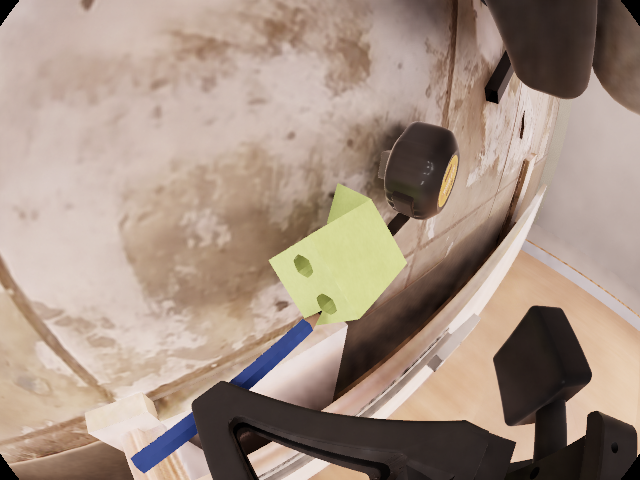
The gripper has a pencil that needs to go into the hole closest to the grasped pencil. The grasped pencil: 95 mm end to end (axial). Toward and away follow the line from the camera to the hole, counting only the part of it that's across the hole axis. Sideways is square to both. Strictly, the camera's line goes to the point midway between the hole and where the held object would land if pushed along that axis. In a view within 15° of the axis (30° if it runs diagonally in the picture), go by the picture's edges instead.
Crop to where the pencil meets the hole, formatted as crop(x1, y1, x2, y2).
crop(260, 280, 360, 380)
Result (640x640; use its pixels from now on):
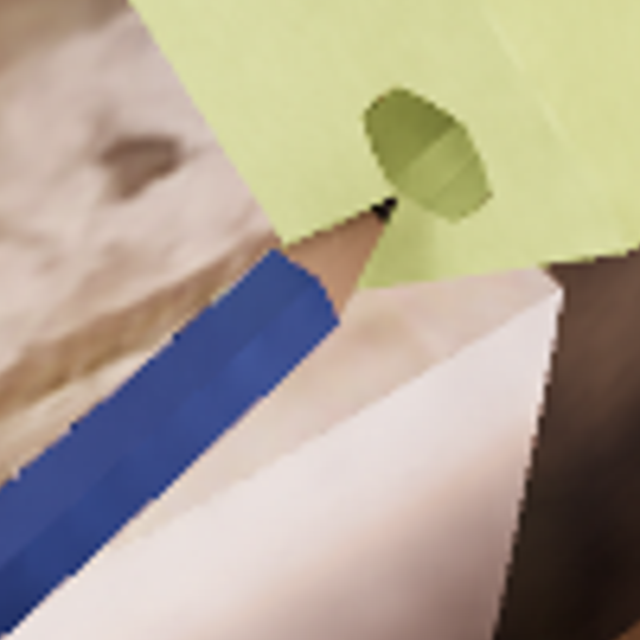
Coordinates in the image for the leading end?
[398, 196]
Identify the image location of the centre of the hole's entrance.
[425, 155]
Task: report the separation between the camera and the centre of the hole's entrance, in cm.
11.4 cm
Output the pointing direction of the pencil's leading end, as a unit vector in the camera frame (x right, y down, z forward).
[0.60, -0.41, 0.68]
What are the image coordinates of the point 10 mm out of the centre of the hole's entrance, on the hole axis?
[329, 240]
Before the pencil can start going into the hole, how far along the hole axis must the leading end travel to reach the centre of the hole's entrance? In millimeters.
2.0 mm
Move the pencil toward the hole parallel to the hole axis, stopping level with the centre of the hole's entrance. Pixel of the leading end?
[417, 180]
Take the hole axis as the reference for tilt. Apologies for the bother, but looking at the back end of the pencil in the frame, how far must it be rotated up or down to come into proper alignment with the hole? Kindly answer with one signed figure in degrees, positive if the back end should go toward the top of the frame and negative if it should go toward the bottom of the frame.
+1.5°
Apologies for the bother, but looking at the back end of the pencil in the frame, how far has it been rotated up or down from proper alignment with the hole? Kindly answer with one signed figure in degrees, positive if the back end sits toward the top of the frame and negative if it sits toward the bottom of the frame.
-1.5°
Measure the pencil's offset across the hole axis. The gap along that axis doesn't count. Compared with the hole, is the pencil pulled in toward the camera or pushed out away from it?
Pushed out
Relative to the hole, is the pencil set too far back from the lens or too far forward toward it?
Too far back from the lens, 2.7 mm.
